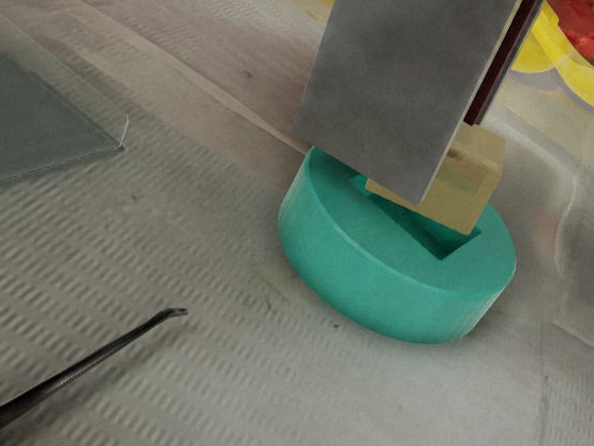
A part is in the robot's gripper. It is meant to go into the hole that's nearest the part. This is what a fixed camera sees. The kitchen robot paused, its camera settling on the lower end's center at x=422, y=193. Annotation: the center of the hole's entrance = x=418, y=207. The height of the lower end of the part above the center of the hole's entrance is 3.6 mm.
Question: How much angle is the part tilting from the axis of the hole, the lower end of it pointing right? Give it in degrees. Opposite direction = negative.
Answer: 6

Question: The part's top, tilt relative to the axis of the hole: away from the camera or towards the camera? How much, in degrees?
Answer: Away, 1 degree

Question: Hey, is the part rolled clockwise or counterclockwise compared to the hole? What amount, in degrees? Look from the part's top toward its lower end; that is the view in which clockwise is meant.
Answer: Counterclockwise, 23 degrees

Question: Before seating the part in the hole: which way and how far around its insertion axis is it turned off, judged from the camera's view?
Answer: counterclockwise 23°

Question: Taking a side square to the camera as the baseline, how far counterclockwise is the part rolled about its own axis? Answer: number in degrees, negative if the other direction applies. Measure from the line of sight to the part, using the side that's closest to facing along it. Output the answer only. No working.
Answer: 4

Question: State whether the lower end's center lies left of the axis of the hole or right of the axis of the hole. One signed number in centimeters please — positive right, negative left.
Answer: -0.07

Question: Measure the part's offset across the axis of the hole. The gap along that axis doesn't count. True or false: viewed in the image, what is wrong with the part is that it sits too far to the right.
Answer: False

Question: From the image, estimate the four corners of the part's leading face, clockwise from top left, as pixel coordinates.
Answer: x=380, y=152, x=475, y=197, x=468, y=237, x=363, y=189

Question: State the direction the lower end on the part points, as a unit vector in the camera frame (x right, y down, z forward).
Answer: [-0.44, 0.73, 0.52]

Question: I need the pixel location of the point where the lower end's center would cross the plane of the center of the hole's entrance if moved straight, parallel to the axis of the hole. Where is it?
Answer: x=413, y=207
